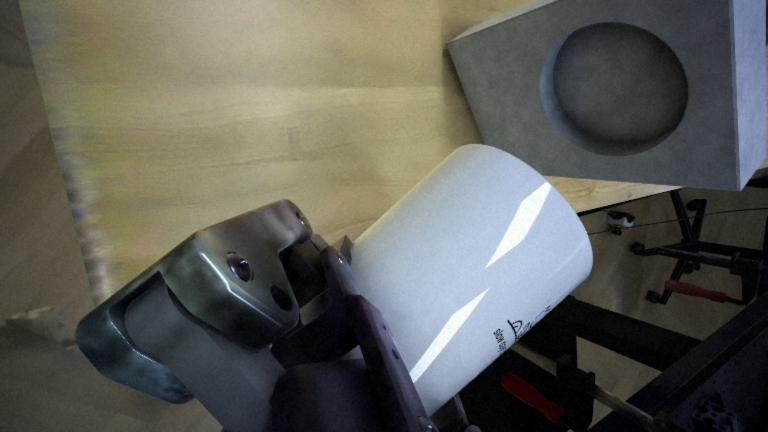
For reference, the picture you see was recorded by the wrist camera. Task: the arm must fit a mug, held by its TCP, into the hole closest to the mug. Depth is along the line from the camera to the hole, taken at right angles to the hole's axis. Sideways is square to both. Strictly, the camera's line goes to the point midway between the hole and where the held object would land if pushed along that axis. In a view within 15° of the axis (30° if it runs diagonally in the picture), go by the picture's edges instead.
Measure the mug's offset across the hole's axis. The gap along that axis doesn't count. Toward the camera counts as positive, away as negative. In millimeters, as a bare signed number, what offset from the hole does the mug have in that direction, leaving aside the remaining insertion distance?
7.3
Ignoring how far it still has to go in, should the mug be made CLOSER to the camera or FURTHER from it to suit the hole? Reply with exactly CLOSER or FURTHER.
FURTHER
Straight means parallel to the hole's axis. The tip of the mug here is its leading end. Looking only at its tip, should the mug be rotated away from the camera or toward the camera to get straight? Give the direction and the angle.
Away from the camera, 5°
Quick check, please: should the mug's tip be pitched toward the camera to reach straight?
No
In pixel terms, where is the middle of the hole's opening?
(602, 96)
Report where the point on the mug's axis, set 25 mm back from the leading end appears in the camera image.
(474, 248)
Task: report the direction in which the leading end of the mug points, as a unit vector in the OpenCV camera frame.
[0.76, -0.61, 0.22]
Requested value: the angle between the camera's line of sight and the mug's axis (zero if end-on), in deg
62
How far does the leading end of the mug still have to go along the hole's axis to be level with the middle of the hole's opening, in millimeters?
111.9 mm
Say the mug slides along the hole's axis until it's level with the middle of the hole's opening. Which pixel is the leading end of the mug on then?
(630, 103)
